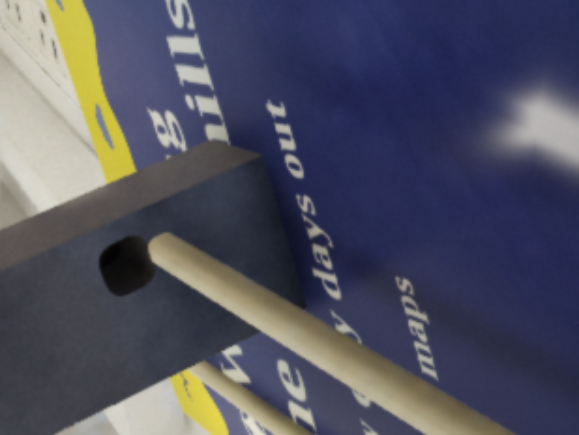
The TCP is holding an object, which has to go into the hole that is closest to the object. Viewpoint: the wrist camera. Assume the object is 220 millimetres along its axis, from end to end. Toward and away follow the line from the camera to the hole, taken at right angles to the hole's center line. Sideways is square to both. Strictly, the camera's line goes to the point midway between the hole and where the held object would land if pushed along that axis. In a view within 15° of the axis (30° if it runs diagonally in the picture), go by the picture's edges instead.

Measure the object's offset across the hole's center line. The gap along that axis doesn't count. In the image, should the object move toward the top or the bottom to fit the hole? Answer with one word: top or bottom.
bottom

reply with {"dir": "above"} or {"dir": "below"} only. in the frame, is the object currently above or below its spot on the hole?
{"dir": "above"}

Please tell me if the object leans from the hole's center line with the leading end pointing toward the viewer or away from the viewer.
toward

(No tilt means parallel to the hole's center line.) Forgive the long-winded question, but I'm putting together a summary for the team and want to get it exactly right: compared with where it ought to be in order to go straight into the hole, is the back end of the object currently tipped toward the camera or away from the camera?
Away

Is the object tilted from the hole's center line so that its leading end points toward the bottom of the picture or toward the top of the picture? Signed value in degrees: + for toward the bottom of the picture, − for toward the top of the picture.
-1

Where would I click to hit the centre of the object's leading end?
(162, 247)

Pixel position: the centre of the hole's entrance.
(127, 265)

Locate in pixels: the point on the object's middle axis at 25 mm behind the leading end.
(240, 295)

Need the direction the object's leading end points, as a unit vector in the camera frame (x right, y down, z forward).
[-0.43, -0.19, 0.88]

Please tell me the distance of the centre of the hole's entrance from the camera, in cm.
20.0 cm

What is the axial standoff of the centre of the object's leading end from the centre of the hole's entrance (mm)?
8.2

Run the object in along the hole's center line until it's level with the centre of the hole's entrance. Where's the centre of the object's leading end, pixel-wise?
(143, 237)
